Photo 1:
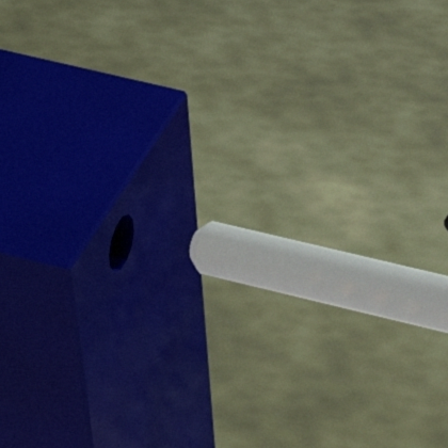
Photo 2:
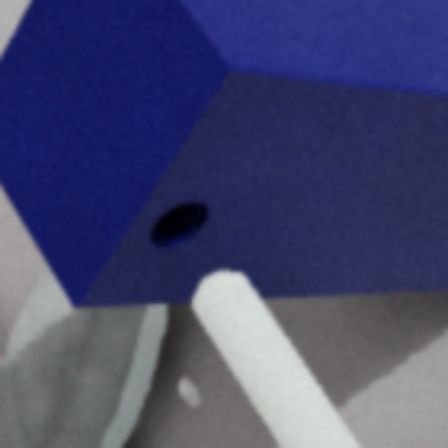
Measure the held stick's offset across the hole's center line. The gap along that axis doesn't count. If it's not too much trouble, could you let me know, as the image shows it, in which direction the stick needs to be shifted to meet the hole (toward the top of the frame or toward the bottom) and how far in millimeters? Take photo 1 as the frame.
Toward the bottom of the frame, 2.1 mm

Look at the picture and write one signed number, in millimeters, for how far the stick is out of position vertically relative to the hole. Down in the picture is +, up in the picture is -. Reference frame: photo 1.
-2.1 mm

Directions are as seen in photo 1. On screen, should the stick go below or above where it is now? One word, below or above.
below

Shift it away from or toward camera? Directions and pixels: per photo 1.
Away

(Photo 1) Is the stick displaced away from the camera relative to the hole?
No

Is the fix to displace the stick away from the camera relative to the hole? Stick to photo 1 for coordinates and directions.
Yes
